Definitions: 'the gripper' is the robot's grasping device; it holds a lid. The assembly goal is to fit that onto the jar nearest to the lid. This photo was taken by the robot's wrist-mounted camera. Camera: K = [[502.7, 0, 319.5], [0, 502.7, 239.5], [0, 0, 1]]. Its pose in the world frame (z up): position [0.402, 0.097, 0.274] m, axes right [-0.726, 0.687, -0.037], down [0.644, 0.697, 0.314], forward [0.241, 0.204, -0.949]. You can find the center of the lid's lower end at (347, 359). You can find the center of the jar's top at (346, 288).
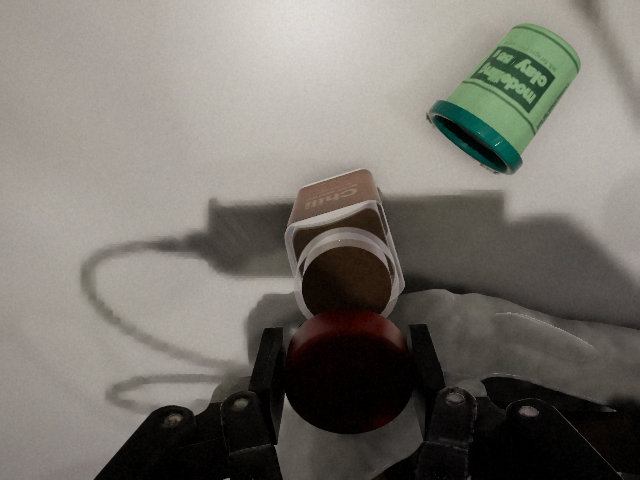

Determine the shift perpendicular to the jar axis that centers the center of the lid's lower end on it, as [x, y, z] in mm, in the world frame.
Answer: [-16.4, -18.4, 0.0]
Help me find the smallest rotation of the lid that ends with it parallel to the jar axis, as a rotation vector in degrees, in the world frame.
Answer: [3, -3, 0]
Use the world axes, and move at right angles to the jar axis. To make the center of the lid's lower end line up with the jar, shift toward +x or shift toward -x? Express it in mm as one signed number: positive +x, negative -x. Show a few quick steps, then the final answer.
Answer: Move to the right ≈ 0.4 mm, along [-0.76, 0.65, 0.00]
Move further from the camera ≈ -24.6 mm, along [0.65, 0.76, 0.00]
x: 0.4 × -0.76 + -24.6 × 0.65 = -16.3 mm
Answer: -16.3
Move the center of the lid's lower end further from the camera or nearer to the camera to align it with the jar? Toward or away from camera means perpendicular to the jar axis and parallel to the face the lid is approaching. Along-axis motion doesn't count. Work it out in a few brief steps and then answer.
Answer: Leading end at (347, 359), jar at (346, 288)
Gap along the axis ≈ 7.6 mm
Pushed straight on, it lands at (347, 348)
Its miss has a component of 59.8 px further from the camera
Scale that way ≈ 2.43 px/mm
Offset = 59.8 / 2.43 = 24.6 mm
Answer: nearer
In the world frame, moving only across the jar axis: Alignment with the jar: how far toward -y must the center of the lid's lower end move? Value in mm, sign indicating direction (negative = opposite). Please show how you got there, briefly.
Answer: Move to the right ≈ 0.4 mm, along [-0.76, 0.65, 0.00]
Move further from the camera ≈ -24.6 mm, along [0.65, 0.76, 0.00]
y: 0.4 × 0.65 + -24.6 × 0.76 = -18.4 mm
Answer: +18.4
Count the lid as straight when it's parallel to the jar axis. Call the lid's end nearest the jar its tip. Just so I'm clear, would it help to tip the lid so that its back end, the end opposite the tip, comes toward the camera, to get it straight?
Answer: Yes
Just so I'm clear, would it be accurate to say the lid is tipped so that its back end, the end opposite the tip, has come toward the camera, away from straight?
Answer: No
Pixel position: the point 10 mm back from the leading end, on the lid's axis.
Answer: (348, 376)
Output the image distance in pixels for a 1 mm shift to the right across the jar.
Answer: 2.8
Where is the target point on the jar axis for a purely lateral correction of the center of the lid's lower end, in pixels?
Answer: (346, 297)
